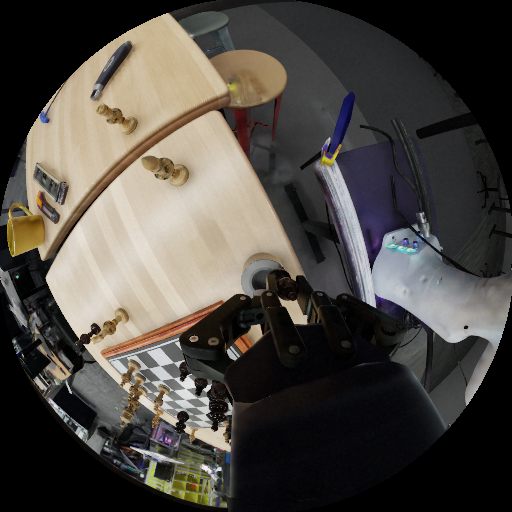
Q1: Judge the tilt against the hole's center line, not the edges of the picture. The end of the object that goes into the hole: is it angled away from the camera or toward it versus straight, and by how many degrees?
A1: Away from the camera, 10.2°
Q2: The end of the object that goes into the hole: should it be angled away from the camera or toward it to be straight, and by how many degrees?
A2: Toward the camera, 10.2°
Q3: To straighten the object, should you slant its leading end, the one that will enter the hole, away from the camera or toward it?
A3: toward
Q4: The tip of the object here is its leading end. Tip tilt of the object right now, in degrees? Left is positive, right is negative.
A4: +5.1°
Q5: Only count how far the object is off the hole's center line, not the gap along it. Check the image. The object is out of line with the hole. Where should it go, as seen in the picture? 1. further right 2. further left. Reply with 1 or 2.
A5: 2
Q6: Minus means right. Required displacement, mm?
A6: 15.2 mm
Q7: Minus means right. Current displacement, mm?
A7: -15.2 mm
